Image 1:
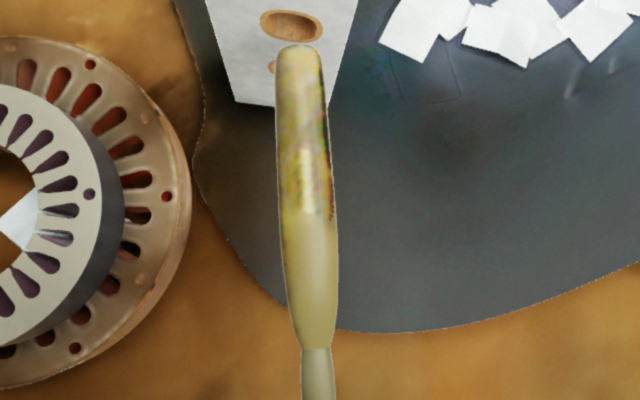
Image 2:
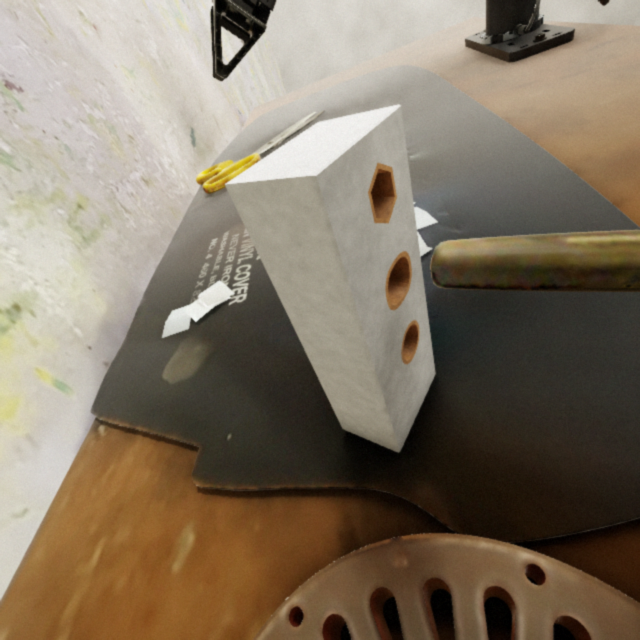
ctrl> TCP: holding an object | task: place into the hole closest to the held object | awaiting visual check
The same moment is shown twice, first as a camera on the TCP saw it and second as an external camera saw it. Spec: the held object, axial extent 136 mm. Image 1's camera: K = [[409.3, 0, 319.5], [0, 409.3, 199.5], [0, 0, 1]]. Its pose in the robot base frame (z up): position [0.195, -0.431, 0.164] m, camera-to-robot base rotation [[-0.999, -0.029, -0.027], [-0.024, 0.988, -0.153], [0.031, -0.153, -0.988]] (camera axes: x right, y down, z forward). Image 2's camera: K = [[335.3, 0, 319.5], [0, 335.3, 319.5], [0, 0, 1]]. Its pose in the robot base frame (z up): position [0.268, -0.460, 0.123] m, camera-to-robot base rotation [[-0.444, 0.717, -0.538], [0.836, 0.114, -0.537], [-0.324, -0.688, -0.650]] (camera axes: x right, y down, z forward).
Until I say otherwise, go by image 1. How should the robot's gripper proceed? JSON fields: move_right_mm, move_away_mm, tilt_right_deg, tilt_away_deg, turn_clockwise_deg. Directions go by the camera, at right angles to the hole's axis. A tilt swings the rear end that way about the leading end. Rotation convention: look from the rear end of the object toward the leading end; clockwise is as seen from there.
{"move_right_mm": -2.4, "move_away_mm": 4.4, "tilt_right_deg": -9, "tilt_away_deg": 0, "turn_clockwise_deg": 0}
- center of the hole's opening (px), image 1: [291, 27]
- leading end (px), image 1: [297, 51]
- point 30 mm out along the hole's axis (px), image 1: [278, 134]
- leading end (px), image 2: [433, 265]
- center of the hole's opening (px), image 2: [399, 280]
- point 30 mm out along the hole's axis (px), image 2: [523, 294]
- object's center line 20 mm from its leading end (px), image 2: [523, 263]
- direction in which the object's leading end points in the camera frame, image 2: [-0.87, -0.06, 0.48]
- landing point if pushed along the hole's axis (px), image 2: [400, 262]
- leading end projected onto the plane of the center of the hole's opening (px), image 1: [301, 19]
